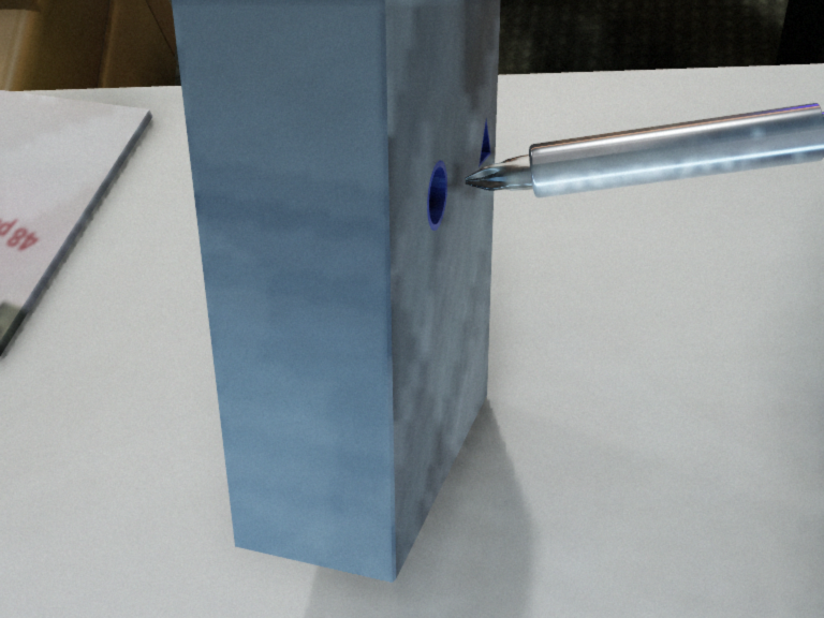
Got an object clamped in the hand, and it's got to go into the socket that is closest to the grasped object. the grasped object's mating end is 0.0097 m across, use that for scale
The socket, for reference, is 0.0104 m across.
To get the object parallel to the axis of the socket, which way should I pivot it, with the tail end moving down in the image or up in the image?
Down
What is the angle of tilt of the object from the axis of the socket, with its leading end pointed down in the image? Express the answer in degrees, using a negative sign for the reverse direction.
13
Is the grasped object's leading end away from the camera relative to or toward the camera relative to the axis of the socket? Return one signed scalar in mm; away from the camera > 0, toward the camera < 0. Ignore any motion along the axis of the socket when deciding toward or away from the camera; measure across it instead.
3.9
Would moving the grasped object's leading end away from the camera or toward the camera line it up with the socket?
Toward
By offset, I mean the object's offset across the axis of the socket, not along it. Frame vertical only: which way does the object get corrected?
Toward the bottom
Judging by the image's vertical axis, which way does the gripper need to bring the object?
Down
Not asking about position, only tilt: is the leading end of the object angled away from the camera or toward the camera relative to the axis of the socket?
Toward
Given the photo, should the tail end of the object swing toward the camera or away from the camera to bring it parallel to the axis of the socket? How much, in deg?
5° toward
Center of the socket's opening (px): (437, 195)
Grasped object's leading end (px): (465, 181)
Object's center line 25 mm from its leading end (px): (605, 161)
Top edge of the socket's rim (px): (440, 166)
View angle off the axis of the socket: 74°
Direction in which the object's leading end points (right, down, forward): [-0.97, 0.10, 0.22]
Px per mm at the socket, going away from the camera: 1.5
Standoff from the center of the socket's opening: 3.8 mm
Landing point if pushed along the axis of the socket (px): (445, 179)
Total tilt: 14°
